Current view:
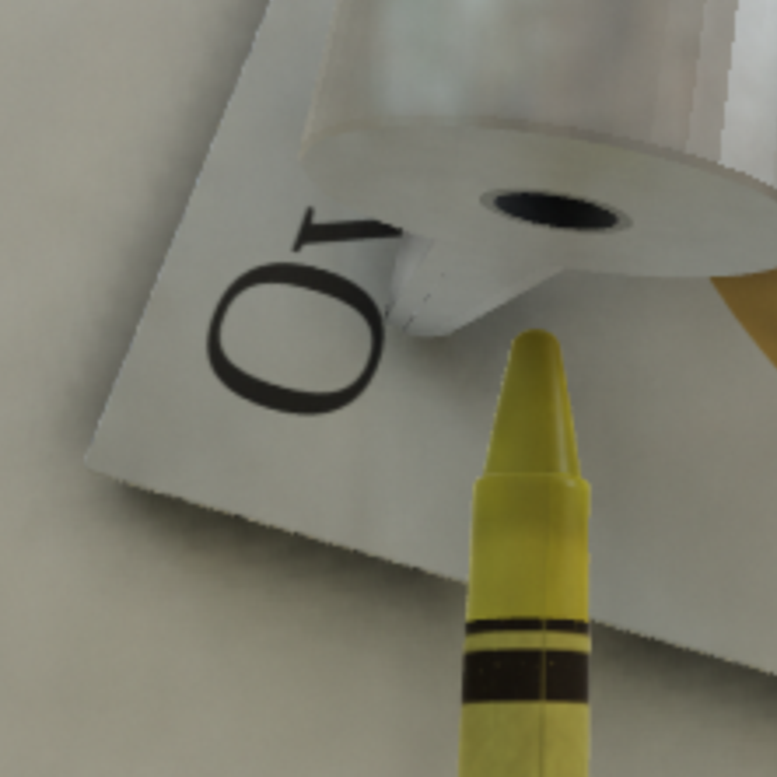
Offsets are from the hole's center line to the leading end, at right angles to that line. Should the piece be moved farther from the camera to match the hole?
No
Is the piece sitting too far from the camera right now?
Yes
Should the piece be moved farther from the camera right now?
No
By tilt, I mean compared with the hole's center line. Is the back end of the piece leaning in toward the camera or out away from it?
toward
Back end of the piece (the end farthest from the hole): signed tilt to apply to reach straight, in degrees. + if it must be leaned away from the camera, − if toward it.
6°
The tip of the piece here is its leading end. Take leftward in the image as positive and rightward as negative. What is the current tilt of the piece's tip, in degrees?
8°
